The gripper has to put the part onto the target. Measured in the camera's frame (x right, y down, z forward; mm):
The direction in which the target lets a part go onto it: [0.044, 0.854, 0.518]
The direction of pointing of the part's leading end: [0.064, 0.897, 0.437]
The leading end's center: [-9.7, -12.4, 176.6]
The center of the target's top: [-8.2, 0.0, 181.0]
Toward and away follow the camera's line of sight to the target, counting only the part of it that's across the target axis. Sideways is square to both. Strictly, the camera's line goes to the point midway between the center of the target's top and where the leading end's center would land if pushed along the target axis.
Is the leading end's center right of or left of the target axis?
Left
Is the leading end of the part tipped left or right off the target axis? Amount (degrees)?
1° right
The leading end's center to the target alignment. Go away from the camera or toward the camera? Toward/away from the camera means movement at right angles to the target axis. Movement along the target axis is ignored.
Toward
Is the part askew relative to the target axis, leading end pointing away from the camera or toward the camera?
Toward
